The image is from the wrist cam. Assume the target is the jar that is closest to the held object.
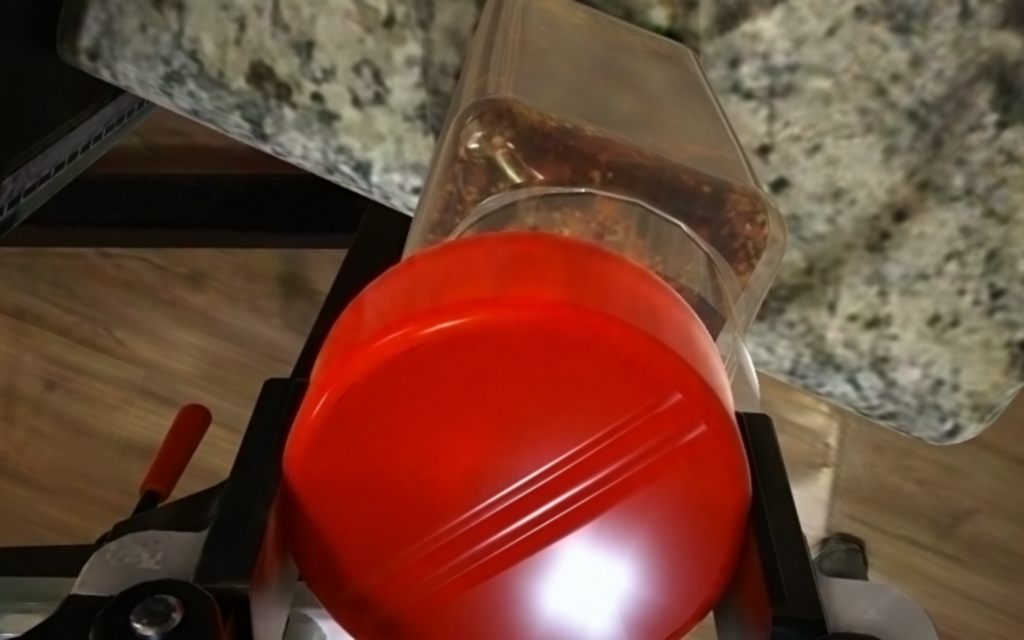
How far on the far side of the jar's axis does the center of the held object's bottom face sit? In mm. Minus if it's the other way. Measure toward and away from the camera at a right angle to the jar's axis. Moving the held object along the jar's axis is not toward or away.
-1

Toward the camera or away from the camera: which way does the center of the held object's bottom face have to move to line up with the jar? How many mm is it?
away, 1 mm

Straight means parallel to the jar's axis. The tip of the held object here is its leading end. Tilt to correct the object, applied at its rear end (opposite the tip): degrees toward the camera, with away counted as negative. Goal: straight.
-3°

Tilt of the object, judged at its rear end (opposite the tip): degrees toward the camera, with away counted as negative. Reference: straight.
3°

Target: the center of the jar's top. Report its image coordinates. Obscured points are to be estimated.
(573, 422)

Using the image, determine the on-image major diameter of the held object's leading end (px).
422 px

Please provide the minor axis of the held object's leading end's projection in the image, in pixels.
365 px

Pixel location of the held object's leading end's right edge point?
(730, 432)

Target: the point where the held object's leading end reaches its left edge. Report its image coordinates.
(309, 422)

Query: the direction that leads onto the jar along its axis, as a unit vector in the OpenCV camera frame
[0.04, -0.46, 0.89]

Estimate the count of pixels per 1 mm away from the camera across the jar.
6.1

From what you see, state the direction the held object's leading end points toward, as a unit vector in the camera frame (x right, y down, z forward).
[0.03, -0.41, 0.91]

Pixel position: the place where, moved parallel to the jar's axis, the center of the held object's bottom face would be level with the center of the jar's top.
(519, 417)
